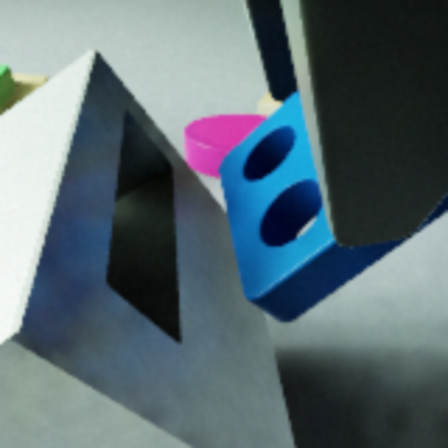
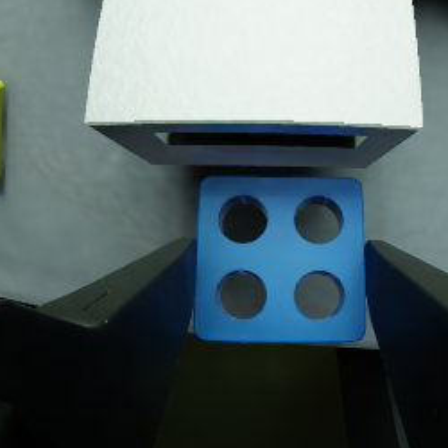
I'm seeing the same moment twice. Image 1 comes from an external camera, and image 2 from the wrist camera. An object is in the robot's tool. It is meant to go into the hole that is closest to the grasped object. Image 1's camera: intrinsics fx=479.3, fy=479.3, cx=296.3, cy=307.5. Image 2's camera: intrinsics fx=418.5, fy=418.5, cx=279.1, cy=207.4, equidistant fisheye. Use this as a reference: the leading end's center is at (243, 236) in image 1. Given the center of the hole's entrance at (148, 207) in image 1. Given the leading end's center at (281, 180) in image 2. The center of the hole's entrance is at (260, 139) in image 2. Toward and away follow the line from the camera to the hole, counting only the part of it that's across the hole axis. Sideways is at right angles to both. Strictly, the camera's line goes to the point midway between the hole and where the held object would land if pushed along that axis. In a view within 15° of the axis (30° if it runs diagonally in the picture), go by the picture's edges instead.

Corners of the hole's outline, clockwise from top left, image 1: (125, 107), (172, 164), (181, 346), (105, 284)
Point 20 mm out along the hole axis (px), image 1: (256, 139)
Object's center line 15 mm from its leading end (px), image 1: (305, 185)
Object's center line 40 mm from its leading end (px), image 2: (279, 326)
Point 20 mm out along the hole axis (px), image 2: (258, 222)
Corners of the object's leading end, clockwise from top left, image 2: (202, 175), (360, 177), (354, 186), (206, 184)
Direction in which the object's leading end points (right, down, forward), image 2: [0.01, -0.97, 0.24]
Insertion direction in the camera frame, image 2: [0.02, -1.00, 0.07]
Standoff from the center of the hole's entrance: 7.6 mm
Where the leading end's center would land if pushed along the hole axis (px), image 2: (281, 153)
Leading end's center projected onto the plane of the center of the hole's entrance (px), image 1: (209, 255)
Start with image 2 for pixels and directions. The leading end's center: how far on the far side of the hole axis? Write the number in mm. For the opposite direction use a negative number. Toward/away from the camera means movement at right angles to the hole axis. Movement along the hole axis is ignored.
17.3
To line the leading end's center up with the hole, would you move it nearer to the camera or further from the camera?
Nearer
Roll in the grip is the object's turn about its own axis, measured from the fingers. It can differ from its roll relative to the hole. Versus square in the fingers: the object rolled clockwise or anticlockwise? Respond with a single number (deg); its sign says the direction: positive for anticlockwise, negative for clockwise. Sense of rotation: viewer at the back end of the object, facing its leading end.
0.5
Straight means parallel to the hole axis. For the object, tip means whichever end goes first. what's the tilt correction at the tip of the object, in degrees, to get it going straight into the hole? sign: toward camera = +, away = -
+10.3°
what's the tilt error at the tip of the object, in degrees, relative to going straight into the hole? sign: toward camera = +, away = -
-10.3°
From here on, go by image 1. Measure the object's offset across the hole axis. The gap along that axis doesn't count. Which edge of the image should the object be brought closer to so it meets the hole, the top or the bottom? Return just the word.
top
